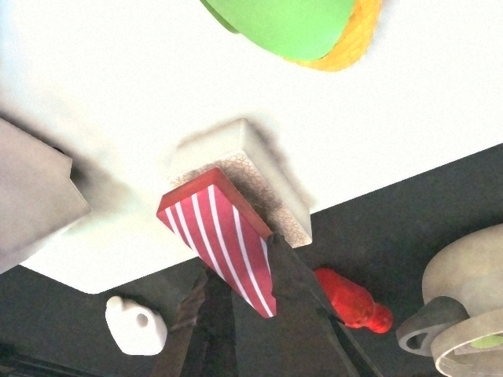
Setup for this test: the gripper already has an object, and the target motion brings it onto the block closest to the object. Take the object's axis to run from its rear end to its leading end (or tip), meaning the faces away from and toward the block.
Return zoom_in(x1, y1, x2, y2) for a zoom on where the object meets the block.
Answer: zoom_in(100, 100, 330, 330)
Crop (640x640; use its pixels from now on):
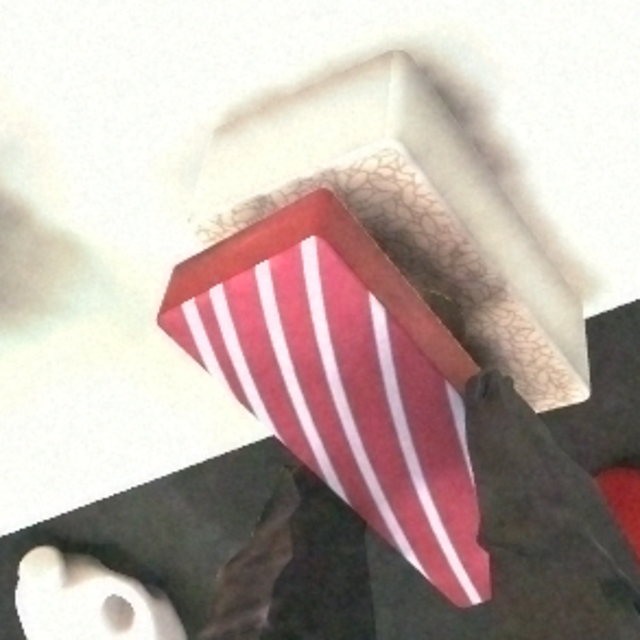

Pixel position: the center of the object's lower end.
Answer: (403, 398)

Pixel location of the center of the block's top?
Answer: (407, 324)

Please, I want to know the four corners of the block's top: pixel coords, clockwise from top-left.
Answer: (176, 228), (395, 141), (598, 402), (415, 448)

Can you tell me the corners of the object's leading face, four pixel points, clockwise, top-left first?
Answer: (168, 266), (326, 181), (594, 505), (458, 554)

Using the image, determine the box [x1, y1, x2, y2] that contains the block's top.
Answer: [176, 141, 598, 448]

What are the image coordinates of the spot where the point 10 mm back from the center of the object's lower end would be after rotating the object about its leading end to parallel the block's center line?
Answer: (399, 457)

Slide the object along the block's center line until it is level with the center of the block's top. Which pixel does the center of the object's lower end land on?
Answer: (407, 324)

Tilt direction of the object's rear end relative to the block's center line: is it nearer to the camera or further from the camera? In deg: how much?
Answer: 11.0° nearer

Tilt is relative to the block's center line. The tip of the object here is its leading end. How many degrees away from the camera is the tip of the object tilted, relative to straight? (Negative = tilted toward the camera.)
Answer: 11.0°

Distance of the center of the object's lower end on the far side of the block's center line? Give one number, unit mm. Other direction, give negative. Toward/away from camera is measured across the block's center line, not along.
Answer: 0

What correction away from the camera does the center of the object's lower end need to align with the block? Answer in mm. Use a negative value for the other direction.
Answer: 0

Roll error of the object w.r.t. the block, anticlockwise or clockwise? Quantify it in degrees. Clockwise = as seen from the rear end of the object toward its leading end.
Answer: 2.8° anticlockwise

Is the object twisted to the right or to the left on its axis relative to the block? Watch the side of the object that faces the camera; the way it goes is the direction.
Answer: Left

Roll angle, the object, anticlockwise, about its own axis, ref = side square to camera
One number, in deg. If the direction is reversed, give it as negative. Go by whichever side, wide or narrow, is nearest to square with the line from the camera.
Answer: 34.0

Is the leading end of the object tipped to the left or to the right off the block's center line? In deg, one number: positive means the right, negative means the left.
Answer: -1.3

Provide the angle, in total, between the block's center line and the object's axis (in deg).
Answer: 11.1
